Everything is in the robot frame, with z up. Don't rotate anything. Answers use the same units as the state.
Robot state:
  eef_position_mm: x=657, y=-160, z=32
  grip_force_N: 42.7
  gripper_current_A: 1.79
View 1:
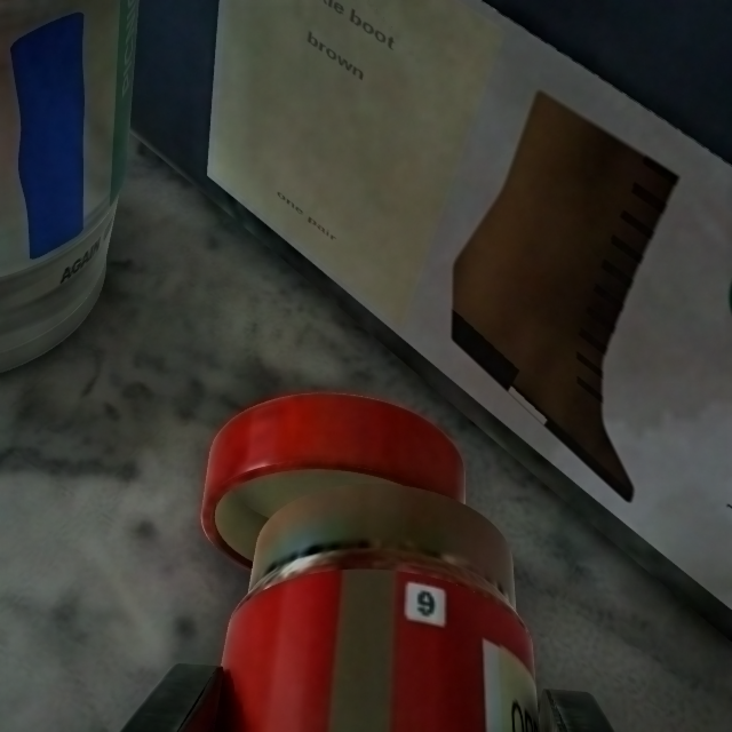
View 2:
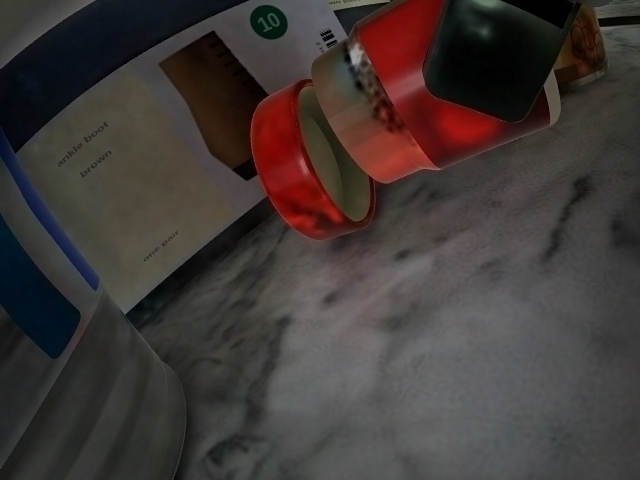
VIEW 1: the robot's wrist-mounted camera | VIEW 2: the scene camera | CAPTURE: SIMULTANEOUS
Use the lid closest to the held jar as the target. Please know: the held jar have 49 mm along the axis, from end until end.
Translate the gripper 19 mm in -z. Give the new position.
x=657, y=-160, z=13
